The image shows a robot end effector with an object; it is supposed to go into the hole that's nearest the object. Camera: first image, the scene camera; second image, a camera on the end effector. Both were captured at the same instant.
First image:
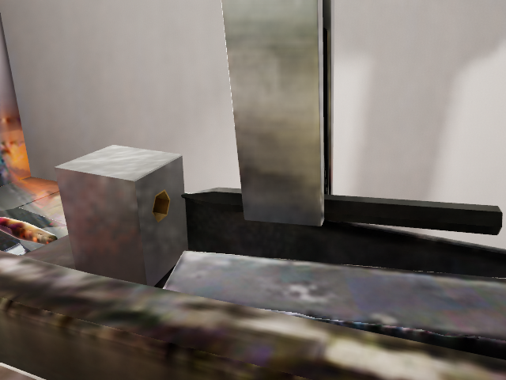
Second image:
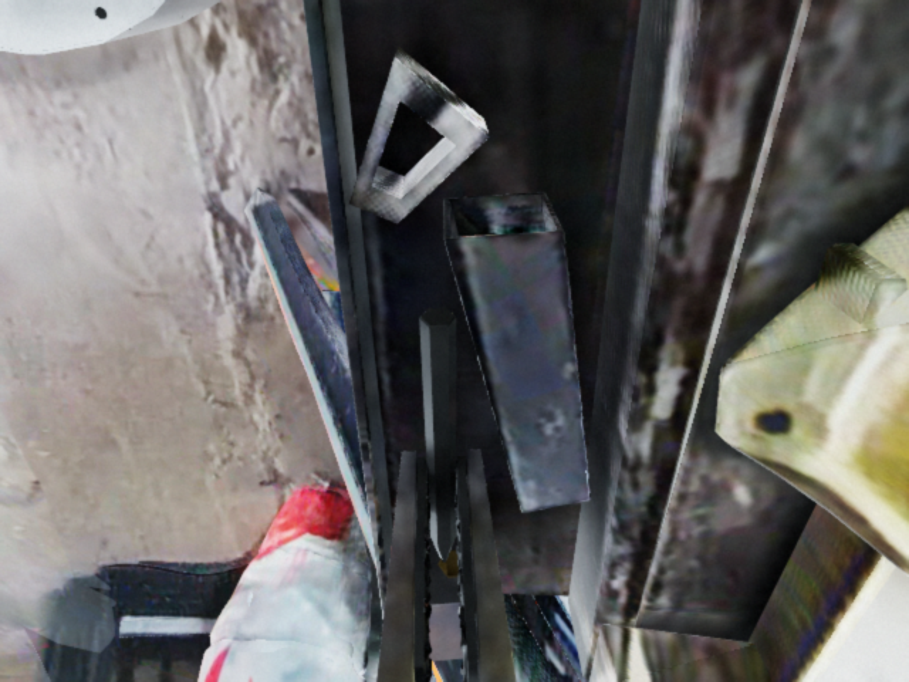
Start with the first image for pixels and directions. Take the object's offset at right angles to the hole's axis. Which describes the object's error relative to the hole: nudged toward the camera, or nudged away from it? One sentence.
It's nudged away from the camera.
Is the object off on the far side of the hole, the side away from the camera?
Yes
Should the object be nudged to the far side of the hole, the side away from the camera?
No
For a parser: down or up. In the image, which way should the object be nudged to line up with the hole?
down
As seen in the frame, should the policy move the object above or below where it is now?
Below
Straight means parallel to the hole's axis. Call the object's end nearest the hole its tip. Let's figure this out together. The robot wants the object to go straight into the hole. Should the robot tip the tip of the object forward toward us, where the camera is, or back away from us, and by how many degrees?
Forward toward us, 2 degrees.
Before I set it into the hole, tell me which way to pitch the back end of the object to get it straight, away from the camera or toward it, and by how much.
Away from the camera by 2°
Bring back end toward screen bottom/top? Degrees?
Toward screen bottom, 5°
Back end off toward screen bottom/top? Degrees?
Toward screen top, 5°
